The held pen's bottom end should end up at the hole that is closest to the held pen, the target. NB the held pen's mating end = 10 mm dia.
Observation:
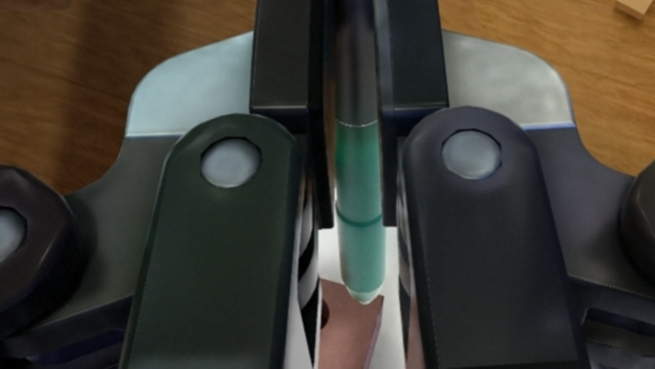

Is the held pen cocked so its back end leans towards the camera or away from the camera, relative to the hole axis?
away
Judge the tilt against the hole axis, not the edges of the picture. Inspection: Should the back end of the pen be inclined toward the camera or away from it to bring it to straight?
The back end should be inclined 7° toward the camera.
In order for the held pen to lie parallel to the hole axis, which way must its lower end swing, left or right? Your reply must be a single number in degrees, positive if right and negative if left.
-1
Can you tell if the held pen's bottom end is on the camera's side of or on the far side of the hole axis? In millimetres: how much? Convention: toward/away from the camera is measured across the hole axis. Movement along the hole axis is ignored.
camera's side, 9 mm
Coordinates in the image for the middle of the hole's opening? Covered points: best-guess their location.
(309, 314)
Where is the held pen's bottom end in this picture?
(364, 298)
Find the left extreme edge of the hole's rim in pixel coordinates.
(289, 315)
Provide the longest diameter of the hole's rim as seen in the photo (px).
40 px
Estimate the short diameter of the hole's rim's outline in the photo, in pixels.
38 px
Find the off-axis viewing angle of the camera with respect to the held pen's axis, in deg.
24 degrees
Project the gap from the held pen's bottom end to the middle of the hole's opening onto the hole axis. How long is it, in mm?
38 mm
